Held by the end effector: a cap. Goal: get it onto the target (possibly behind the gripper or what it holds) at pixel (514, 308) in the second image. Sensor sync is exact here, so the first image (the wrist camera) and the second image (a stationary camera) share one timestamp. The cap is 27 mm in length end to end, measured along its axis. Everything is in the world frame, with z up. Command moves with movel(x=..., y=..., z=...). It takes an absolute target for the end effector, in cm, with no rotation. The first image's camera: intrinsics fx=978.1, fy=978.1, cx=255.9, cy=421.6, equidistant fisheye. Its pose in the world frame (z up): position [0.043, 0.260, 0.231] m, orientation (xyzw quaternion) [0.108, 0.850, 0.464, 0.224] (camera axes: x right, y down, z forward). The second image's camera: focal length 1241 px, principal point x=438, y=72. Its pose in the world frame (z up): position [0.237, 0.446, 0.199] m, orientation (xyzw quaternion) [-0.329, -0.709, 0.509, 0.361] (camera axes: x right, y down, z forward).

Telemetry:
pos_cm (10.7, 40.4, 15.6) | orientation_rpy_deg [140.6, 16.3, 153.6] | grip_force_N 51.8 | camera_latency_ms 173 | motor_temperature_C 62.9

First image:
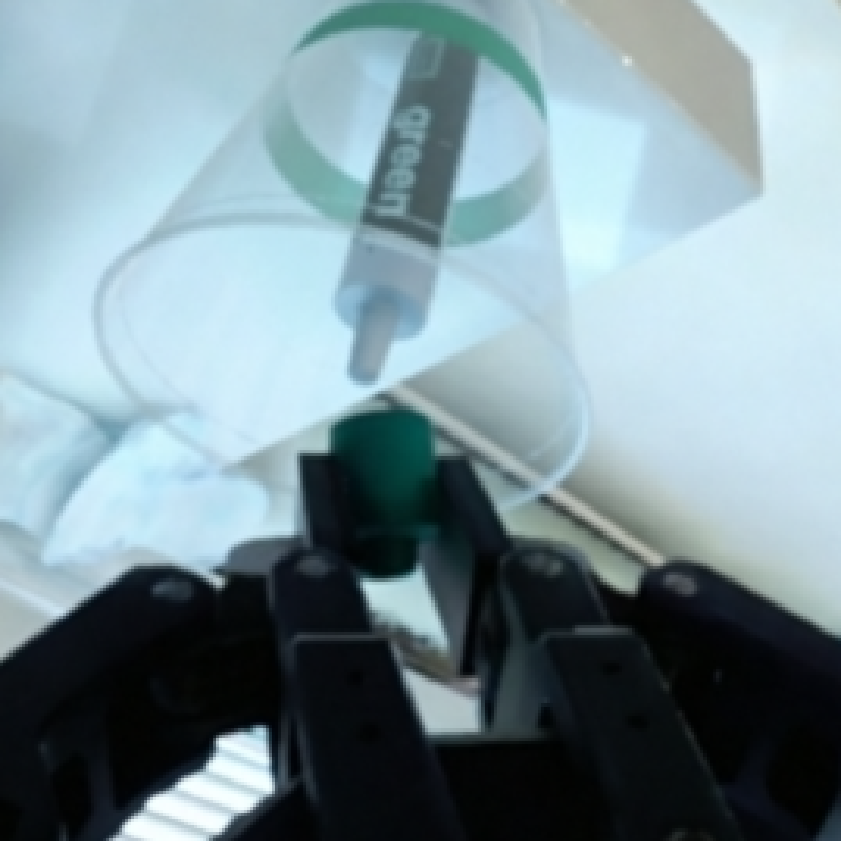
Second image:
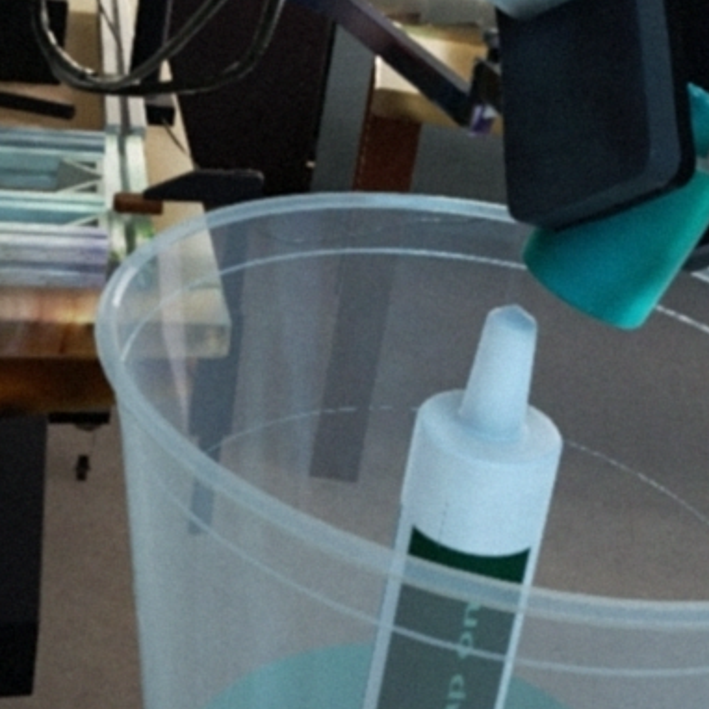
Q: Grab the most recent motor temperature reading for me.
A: 62.9 C

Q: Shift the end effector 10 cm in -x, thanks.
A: movel(x=0.7, y=40.4, z=15.6)
